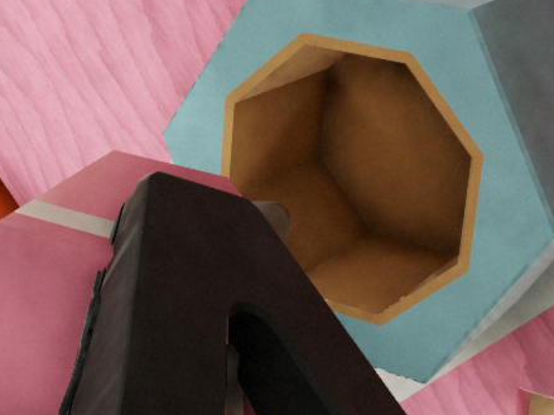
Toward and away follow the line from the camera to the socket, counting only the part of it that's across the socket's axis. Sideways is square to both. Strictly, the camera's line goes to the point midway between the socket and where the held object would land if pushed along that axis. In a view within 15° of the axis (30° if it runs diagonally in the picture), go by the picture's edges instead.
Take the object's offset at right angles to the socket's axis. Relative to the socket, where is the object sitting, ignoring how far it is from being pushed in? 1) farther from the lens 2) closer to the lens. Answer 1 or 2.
1
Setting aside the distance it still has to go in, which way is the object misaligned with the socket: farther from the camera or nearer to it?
Farther
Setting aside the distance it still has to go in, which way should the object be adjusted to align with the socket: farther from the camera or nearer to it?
Nearer
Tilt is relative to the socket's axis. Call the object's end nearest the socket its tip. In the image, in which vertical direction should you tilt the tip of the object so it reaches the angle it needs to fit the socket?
Down
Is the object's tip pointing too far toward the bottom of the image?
No
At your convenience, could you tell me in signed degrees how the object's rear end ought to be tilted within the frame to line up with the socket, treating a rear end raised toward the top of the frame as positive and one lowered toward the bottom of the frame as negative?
+7°
